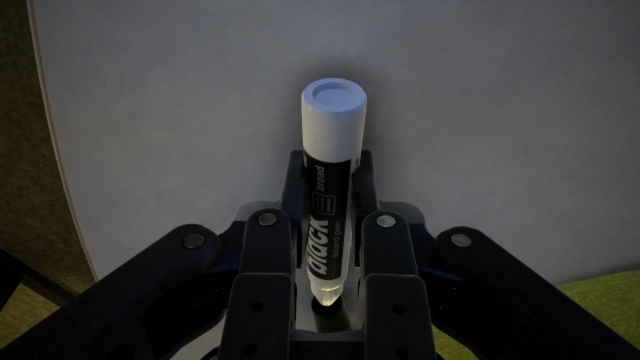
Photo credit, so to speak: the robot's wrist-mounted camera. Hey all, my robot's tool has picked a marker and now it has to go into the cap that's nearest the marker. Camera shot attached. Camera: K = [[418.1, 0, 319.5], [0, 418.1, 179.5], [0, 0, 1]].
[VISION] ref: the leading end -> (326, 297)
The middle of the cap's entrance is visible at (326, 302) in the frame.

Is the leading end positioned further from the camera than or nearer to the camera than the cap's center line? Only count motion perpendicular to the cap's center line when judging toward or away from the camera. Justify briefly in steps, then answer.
Leading end at (326, 297), cap at (326, 302)
Gap along the axis ≈ 6.5 mm
Pushed straight in, it lands at (328, 305)
Its miss has a component of 3.3 px nearer to the camera
Scale that way ≈ 1.84 px/mm
Offset = 3.3 / 1.84 = 1.8 mm
Answer: Nearer

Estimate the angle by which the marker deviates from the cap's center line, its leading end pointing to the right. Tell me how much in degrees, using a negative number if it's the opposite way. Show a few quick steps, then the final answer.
Leading end at (326, 297)
50 mm back along its center line: (329, 229)
If it were straight, that would be at (305, 226)
The difference has a component of 21.9 px to the right
At about 2.61 px/mm, that's 21.9 / 2.61 = 8.4 mm
Its rear end leans asin(8.4 / 50) = 10° that way, so its leading end points to the left
Answer: -10

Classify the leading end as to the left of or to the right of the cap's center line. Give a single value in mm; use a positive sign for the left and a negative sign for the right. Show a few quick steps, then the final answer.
Leading end at (326, 297), cap at (326, 302)
Gap along the axis ≈ 6.5 mm
Pushed straight in, it lands at (328, 305)
Its miss has a component of 1.3 px to the right
Scale that way ≈ 2.11 px/mm
Offset = 1.3 / 2.11 = 0.6 mm
Answer: -0.6

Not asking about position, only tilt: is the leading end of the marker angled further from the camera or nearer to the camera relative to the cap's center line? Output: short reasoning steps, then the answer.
Leading end at (326, 297)
50 mm back along its center line: (329, 229)
If it were straight, that would be at (305, 226)
The difference has a component of 8.6 px nearer to the camera
At about 1.92 px/mm, that's 8.6 / 1.92 = 4.5 mm
Its rear end leans asin(4.5 / 50) = 5° that way, so its leading end points further from the camera
Answer: Further
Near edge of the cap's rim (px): (330, 315)
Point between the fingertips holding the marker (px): (330, 173)
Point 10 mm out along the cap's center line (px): (323, 290)
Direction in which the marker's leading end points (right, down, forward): [-0.01, 0.72, 0.70]
